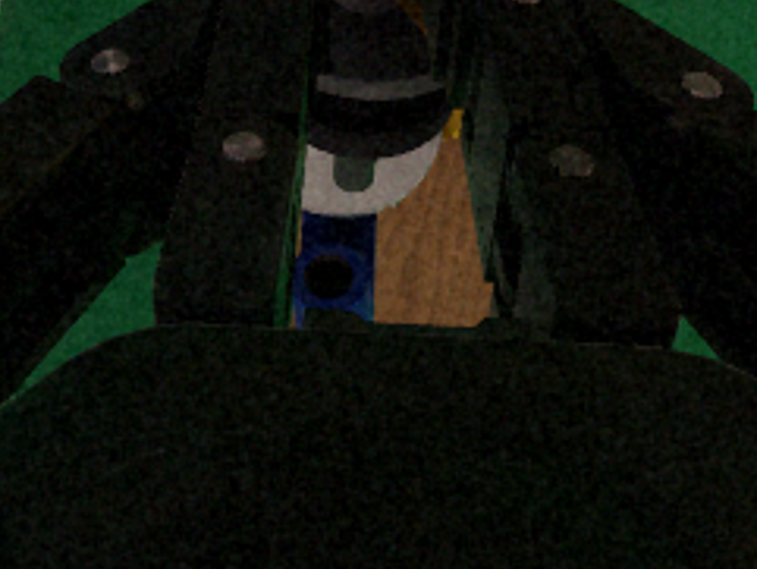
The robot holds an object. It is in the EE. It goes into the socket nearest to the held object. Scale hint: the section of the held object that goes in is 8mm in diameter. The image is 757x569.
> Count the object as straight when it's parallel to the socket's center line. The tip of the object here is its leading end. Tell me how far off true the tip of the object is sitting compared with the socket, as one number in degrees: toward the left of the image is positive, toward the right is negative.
6°
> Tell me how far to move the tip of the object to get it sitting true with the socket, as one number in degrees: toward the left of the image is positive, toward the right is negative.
-6°
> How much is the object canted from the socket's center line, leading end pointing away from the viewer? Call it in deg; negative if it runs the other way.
-4
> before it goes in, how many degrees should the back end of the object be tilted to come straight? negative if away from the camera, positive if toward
+4°
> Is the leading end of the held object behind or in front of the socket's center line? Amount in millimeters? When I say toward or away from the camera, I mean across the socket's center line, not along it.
Behind, 0.3 mm
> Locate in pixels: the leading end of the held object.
(353, 178)
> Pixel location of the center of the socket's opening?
(329, 276)
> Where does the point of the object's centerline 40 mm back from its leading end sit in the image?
(365, 25)
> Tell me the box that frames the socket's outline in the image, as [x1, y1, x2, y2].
[308, 257, 349, 295]
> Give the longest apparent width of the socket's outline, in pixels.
41 px
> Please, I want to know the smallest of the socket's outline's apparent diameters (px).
38 px
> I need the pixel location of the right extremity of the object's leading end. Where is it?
(373, 178)
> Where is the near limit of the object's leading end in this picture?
(355, 195)
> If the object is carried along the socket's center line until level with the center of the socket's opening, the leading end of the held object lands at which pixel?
(359, 272)
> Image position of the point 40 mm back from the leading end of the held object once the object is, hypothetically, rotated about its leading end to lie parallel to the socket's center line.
(343, 36)
